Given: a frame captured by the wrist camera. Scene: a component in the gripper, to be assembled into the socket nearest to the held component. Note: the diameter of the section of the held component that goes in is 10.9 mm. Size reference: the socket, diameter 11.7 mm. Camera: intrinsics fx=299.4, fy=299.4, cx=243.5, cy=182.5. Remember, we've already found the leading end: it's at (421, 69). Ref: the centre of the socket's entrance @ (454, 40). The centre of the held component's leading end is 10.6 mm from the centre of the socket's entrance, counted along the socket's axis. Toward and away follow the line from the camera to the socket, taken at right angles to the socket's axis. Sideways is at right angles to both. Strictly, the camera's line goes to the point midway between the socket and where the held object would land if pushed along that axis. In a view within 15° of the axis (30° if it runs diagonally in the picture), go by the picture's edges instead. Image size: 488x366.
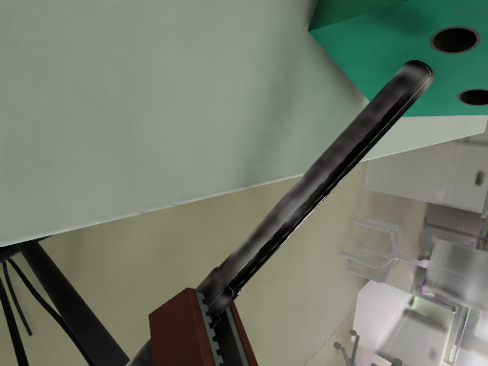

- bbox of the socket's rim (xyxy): [433, 27, 476, 52]
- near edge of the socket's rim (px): (458, 27)
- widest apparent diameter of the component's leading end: 34 px
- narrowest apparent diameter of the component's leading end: 19 px
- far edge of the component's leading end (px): (419, 78)
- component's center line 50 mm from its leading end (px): (317, 182)
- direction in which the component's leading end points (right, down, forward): [0.66, -0.74, -0.09]
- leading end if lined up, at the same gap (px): (444, 70)
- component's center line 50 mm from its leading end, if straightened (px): (376, 213)
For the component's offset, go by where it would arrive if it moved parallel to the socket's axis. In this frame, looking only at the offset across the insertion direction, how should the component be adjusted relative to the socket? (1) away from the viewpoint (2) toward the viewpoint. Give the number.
2
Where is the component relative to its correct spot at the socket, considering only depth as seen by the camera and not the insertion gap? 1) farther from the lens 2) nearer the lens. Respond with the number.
1
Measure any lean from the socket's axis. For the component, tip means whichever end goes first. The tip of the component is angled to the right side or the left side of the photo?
It is angled to the right side.
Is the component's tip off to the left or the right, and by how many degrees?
The right, 24°
